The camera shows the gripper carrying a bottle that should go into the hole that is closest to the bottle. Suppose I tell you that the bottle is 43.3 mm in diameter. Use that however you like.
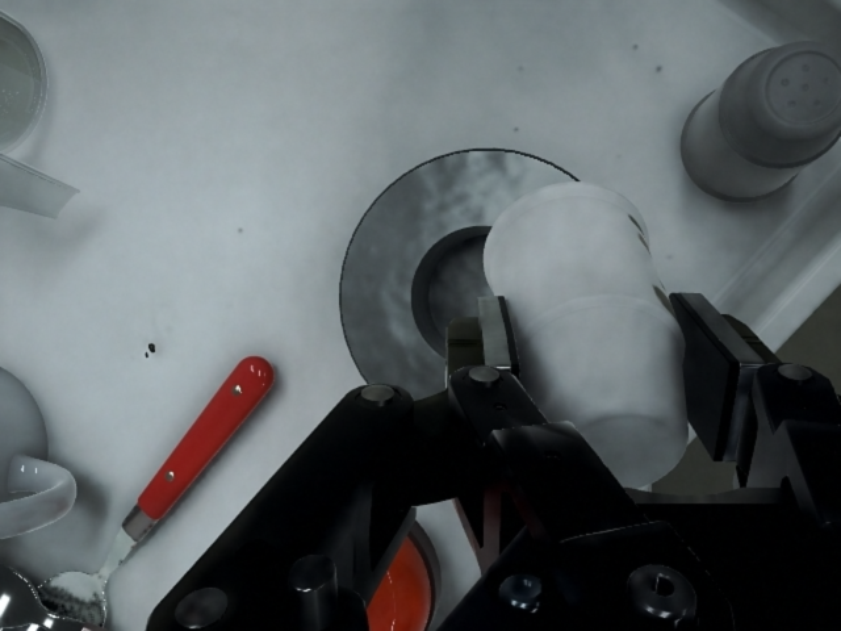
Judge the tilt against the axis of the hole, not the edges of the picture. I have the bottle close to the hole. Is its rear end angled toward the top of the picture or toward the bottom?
Bottom
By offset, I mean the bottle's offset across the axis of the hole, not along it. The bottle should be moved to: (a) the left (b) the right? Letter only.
a
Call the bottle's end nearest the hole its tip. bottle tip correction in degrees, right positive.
9.0
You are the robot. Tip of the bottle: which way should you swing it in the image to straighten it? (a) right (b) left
a
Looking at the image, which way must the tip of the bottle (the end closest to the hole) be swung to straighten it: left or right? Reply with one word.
right
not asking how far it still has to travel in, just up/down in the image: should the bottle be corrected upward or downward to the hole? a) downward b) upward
a
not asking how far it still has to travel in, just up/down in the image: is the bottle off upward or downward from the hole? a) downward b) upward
b
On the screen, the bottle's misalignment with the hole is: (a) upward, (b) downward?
(a) upward
